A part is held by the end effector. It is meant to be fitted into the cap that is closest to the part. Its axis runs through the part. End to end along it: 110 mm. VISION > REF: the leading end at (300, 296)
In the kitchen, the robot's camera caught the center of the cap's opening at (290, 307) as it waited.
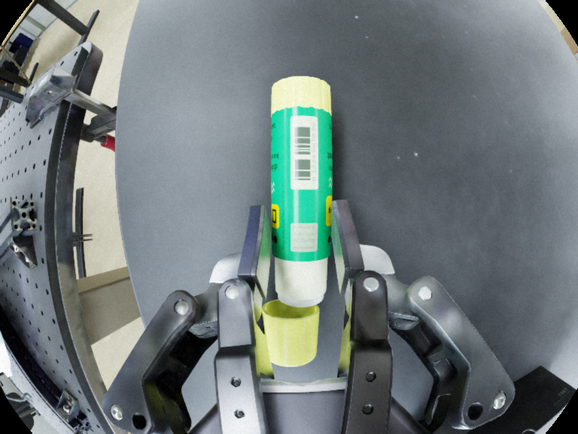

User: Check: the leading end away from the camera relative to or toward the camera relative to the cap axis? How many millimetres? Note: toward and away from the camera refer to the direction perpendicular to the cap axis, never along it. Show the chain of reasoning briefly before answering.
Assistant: Leading end at (300, 296), cap at (290, 307)
Gap along the axis ≈ 5.6 mm
Pushed straight in, it lands at (300, 306)
Its miss has a component of 1.9 px away from the camera
Scale that way ≈ 0.68 px/mm
Offset = 1.9 / 0.68 = 2.8 mm
=> Away, 2.8 mm

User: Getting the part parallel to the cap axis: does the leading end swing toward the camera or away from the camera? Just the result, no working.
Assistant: Toward

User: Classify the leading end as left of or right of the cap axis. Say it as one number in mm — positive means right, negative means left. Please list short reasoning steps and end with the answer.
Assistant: Leading end at (300, 296), cap at (290, 307)
Gap along the axis ≈ 5.6 mm
Pushed straight in, it lands at (300, 306)
Its miss has a component of 9.7 px right
Scale that way ≈ 1.85 px/mm
Offset = 9.7 / 1.85 = 5.2 mm
=> 5.2
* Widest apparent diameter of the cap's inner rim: 51 px
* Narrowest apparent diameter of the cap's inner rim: 19 px
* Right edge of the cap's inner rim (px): (316, 308)
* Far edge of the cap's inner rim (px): (291, 299)
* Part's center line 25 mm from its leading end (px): (301, 252)
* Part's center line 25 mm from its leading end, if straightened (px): (301, 251)
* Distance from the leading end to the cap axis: 6.0 mm
